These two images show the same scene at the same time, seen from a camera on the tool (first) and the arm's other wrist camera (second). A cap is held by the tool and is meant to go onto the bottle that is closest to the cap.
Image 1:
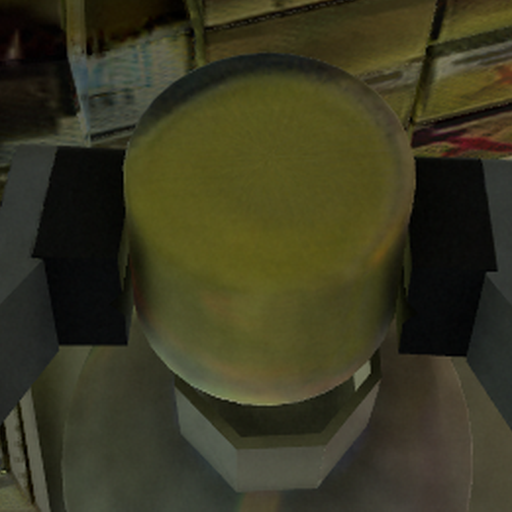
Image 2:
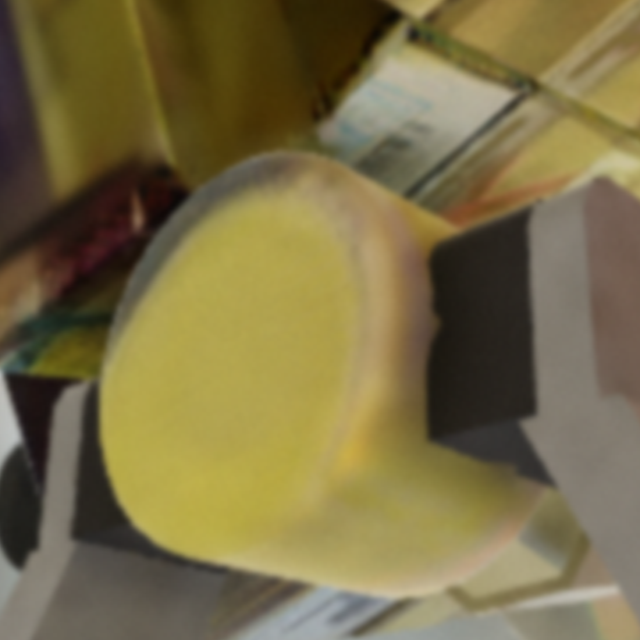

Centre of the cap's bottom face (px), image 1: (265, 279)
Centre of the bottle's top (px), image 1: (276, 338)
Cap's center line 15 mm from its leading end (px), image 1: (268, 208)
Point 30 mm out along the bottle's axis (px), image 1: (284, 242)
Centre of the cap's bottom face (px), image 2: (421, 417)
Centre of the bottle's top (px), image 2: (488, 467)
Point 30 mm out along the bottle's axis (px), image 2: (270, 456)
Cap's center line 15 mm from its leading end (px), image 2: (310, 376)
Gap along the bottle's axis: 7.2 mm
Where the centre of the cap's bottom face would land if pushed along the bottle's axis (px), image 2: (466, 421)
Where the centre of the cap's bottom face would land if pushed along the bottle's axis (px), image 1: (264, 300)
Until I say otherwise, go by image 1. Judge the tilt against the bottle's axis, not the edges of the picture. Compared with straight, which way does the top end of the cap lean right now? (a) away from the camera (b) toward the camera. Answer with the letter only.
a
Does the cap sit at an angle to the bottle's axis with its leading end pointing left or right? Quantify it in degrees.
1° right
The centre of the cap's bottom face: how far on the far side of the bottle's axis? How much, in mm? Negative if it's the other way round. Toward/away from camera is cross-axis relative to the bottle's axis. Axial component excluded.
4.8
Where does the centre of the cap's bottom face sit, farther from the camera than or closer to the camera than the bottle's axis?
Farther
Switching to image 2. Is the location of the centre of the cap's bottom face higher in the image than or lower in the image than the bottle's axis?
Higher
